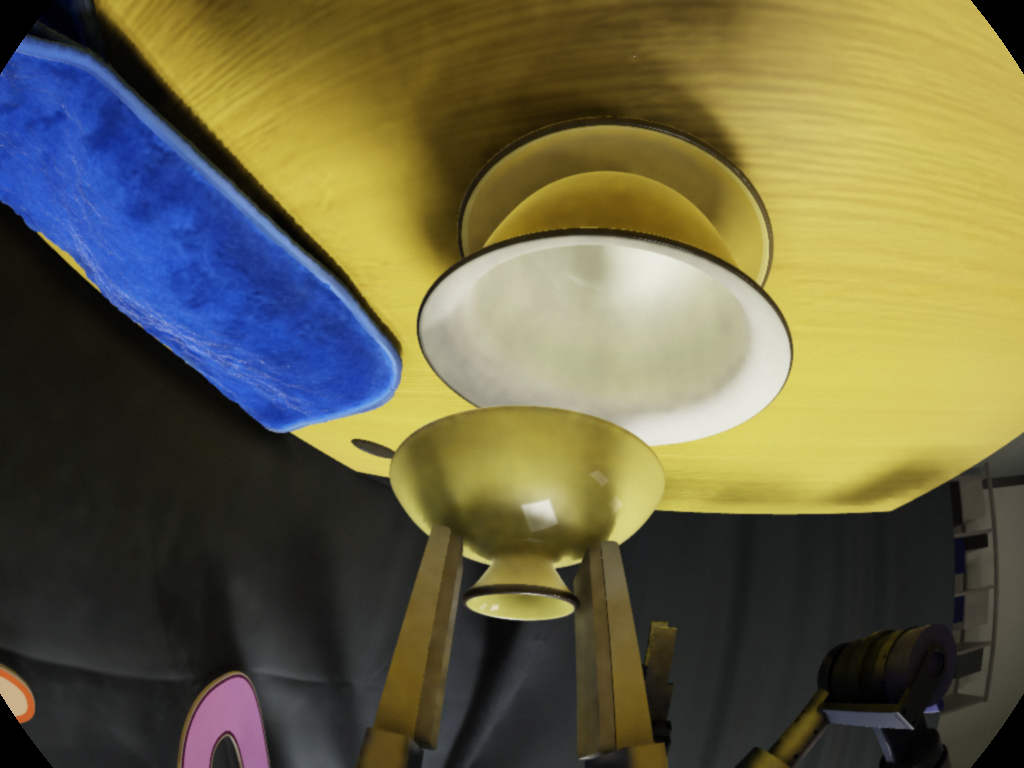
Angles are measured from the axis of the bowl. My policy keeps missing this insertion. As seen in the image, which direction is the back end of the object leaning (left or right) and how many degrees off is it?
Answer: Right, 7.8 degrees
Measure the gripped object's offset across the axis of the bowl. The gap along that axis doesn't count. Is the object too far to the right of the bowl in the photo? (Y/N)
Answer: N
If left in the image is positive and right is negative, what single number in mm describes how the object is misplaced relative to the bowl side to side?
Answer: +14.3 mm
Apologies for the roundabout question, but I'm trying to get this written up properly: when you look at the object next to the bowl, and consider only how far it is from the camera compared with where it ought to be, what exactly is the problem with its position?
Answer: It's too far from the camera
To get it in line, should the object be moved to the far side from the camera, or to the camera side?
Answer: To the camera side, 25.5 mm.
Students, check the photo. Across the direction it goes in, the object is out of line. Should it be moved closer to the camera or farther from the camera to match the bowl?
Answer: Closer
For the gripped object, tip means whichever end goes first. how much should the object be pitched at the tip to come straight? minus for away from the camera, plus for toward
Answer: +17.9°
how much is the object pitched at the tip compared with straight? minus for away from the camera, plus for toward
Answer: -17.9°
